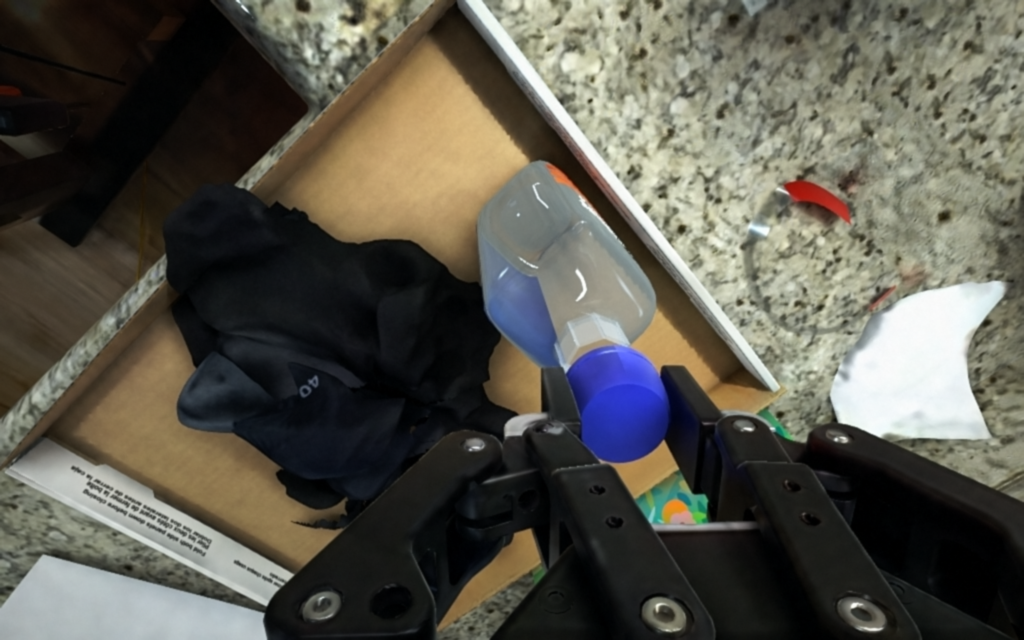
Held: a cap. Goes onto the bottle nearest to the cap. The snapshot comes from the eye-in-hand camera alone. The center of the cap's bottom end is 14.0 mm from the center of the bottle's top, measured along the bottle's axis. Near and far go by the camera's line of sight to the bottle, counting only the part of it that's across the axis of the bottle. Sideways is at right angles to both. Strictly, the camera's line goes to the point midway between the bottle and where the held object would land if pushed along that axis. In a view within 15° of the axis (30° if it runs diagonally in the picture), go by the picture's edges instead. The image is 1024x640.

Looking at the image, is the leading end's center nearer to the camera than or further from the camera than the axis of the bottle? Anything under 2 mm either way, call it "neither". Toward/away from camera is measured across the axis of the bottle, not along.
neither
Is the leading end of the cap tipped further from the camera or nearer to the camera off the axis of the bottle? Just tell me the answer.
Further
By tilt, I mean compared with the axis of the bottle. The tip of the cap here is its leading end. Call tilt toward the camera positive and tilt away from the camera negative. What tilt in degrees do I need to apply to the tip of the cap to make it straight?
+9.1°
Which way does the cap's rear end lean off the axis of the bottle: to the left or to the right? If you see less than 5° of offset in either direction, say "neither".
neither
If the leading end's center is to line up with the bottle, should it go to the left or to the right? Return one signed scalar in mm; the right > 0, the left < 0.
+0.2
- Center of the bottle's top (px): (600, 368)
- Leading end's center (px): (609, 390)
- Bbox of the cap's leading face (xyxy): [560, 344, 659, 433]
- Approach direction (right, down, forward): [-0.09, -0.45, 0.89]
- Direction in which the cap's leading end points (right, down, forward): [-0.03, -0.32, 0.95]
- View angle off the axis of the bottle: 34.9°
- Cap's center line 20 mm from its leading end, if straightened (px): (627, 430)
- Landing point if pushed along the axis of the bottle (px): (599, 367)
